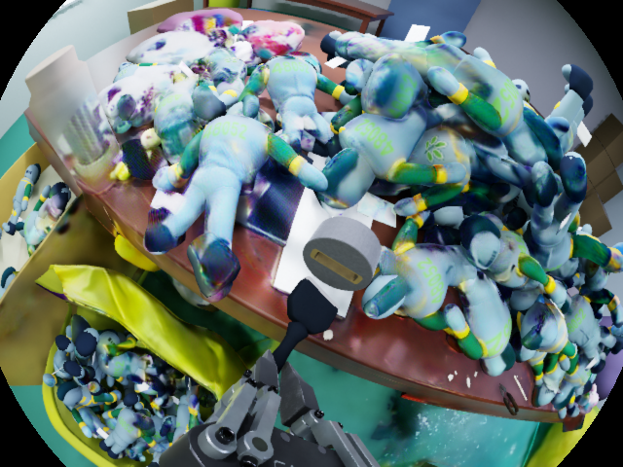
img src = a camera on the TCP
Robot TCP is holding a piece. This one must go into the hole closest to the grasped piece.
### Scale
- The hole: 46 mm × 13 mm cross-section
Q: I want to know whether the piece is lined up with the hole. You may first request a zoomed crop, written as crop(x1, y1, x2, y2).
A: crop(250, 240, 400, 390)
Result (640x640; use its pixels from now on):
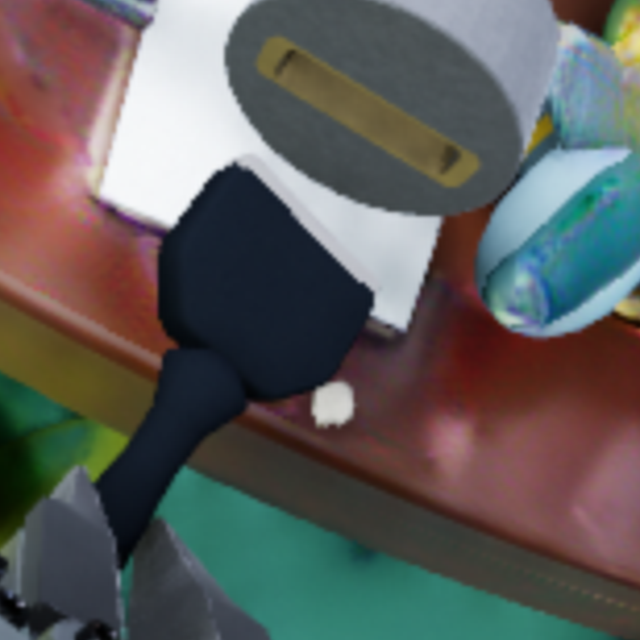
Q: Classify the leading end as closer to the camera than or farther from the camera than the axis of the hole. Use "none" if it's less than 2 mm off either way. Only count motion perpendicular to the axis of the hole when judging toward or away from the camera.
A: none
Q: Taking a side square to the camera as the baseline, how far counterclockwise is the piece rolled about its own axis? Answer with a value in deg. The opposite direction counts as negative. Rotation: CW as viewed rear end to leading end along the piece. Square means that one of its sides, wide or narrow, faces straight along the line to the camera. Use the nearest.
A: -25
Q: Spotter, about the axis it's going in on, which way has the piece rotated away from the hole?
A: Clockwise
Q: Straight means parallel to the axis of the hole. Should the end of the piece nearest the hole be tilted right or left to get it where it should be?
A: left
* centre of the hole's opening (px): (366, 114)
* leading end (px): (308, 222)
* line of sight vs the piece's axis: 60°
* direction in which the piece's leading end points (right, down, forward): [0.50, -0.59, 0.64]
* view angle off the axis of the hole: 53°
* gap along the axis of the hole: 32.1 mm
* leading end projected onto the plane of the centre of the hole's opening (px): (366, 113)
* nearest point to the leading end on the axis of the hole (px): (308, 223)
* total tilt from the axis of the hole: 4°
